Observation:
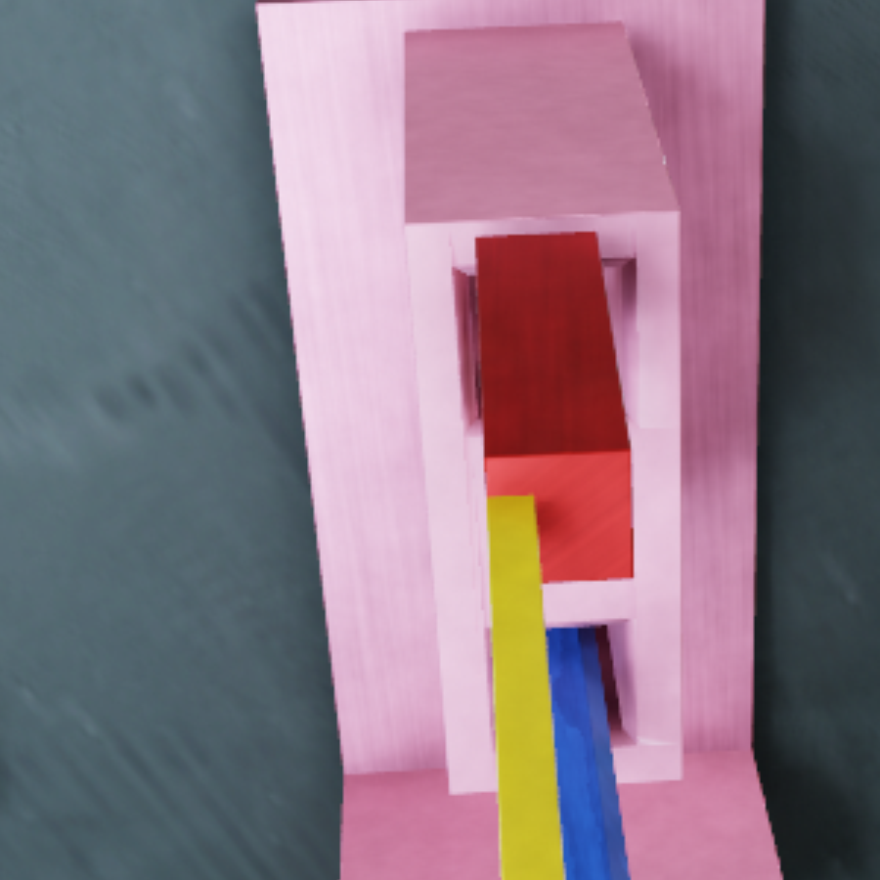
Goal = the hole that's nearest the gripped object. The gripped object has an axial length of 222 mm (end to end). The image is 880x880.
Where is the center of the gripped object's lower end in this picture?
[538, 291]
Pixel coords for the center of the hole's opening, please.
[548, 349]
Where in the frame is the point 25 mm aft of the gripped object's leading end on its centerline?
[546, 376]
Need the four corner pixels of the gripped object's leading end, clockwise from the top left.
[474, 235], [597, 230], [599, 345], [481, 351]
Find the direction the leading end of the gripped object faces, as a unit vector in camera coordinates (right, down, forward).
[-0.07, -0.61, 0.79]
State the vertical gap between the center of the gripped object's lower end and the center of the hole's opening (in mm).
1.0 mm
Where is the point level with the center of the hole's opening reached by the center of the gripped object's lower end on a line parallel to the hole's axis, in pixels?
[538, 288]
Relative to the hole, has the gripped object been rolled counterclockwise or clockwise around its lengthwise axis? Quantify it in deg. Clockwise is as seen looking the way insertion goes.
Clockwise, 0.1 degrees
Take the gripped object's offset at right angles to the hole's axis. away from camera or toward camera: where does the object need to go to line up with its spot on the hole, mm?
away from camera, 8.1 mm
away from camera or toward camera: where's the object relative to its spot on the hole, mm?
toward camera, 8.1 mm
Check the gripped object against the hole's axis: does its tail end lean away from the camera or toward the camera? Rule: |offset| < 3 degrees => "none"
none
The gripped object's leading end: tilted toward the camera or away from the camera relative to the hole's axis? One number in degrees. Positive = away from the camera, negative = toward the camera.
-1.2
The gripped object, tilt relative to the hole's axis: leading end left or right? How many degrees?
Right, 0.9 degrees
